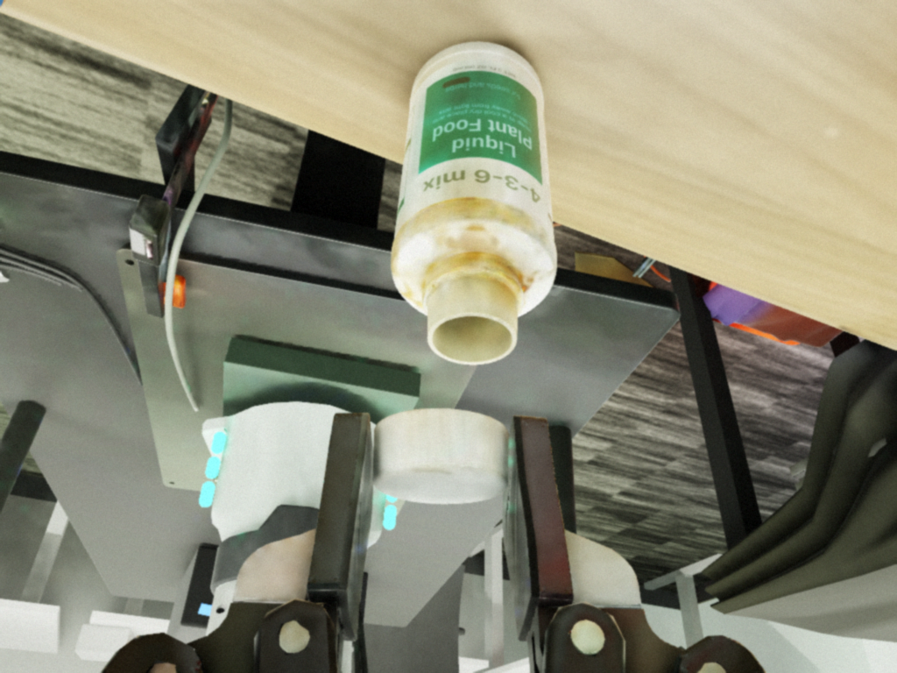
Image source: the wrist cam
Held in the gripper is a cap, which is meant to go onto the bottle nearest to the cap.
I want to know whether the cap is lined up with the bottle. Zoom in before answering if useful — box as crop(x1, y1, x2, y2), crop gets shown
crop(210, 120, 620, 530)
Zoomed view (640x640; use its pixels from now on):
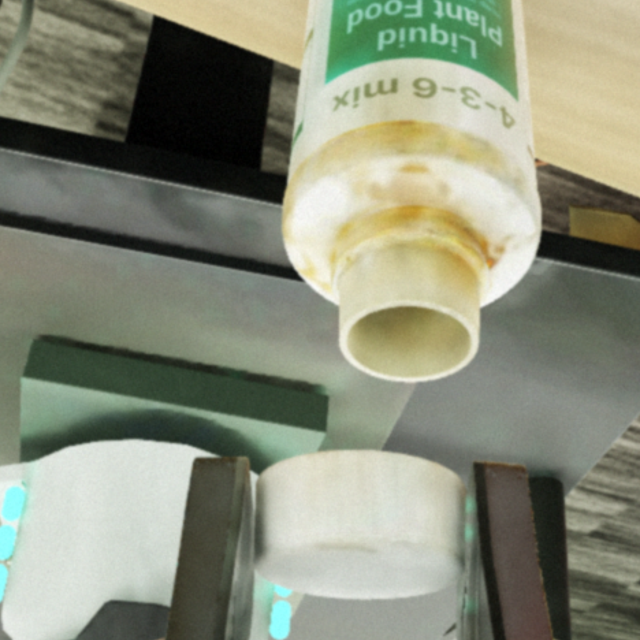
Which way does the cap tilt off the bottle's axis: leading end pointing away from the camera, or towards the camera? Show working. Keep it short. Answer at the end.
If it were straight, the cap would be seen about 62° from end-on
It's seen about 70° from end-on
Its rear end leans 70 - 62 = 8° away from the camera, so its leading end points towards the camera
Answer: towards
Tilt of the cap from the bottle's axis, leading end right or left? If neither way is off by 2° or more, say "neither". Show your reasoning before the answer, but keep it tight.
Leading end at (360, 487)
10 mm back along its center line: (359, 563)
If it were straight, that would be at (358, 559)
The difference has a component of 0.8 px right
At about 8.05 px/mm, that's 0.8 / 8.05 = 0.1 mm
Its rear end leans asin(0.1 / 10) = 1° that way, so its leading end points left
Answer: neither
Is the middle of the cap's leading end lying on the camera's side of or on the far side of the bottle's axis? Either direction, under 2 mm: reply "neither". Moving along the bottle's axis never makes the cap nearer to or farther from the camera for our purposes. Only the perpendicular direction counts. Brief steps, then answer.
Leading end at (360, 487), bottle at (408, 344)
Gap along the axis ≈ 29.5 mm
Pushed straight on, it lands at (367, 305)
Its miss has a component of 38.0 px towards the camera
Scale that way ≈ 3.98 px/mm
Offset = 38.0 / 3.98 = 9.5 mm
Answer: camera's side
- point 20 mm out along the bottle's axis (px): (407, 460)
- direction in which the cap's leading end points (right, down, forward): [0.02, -0.88, 0.47]
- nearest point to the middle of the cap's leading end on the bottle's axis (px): (407, 521)
